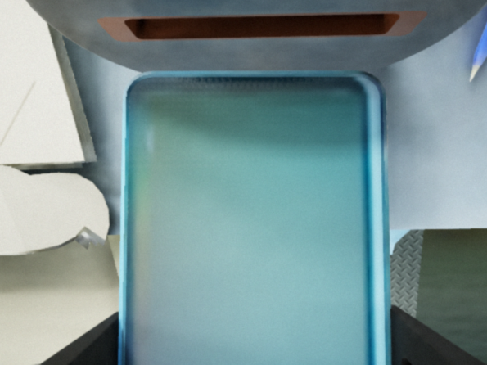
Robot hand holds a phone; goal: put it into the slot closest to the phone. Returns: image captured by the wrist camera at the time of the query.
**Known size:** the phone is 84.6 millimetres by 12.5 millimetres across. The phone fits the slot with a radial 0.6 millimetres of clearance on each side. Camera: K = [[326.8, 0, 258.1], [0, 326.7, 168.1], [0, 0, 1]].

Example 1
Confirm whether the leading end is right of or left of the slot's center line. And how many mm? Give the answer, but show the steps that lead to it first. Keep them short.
Leading end at x=254, y=75, slot at x=261, y=27
Gap along the axis ≈ 14.4 mm
Pushed straight in, it lands at x=254, y=33
Its miss has a component of 7.8 px left
Scale that way ≈ 3.02 px/mm
Offset = 7.8 / 3.02 = 2.6 mm
Answer: left, 2.6 mm
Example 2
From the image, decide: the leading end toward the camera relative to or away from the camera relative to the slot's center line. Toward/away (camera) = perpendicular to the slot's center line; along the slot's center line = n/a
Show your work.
Leading end at x=254, y=75, slot at x=261, y=27
Gap along the axis ≈ 14.4 mm
Pushed straight in, it lands at x=254, y=33
Its miss has a component of 5.6 px away from the camera
Scale that way ≈ 1.46 px/mm
Offset = 5.6 / 1.46 = 3.8 mm
Answer: away
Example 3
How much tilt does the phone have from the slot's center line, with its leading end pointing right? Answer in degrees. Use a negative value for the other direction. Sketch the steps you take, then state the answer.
Leading end at x=254, y=75
50 mm back along its center line: x=255, y=225
If it were straight, that would be at x=257, y=225
The difference has a component of 2.5 px left
At about 3.06 px/mm, that's 2.5 / 3.06 = 0.8 mm
Its tail end leans asin(0.8 / 50) = 1° that way, so its leading end points right
Answer: 1
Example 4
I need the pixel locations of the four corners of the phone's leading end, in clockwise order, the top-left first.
x=135, y=68, x=374, y=68, x=362, y=80, x=147, y=80
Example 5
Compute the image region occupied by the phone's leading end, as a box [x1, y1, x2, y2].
[135, 68, 374, 80]
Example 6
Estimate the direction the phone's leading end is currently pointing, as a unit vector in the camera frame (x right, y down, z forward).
[0.00, -1.00, 0.05]
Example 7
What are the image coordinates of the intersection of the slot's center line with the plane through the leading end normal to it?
x=262, y=70
